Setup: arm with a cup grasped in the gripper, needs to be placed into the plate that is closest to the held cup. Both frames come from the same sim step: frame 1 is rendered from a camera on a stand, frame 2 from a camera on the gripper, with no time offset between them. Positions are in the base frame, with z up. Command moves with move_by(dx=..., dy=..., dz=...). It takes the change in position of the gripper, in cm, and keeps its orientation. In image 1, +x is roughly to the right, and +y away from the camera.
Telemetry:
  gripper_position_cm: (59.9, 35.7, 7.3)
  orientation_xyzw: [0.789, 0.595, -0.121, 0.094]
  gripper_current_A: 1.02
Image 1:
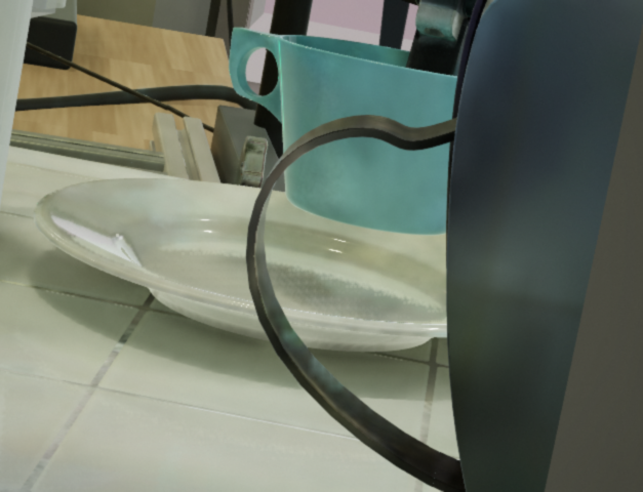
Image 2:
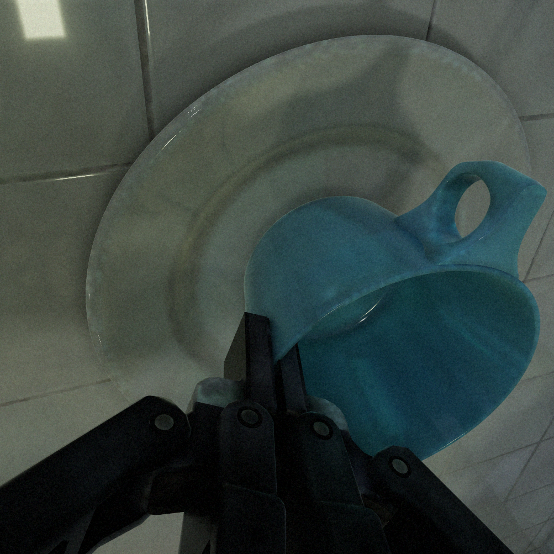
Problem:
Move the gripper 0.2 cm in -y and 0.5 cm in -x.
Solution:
move_by(dx=-0.5, dy=-0.2, dz=0.0)
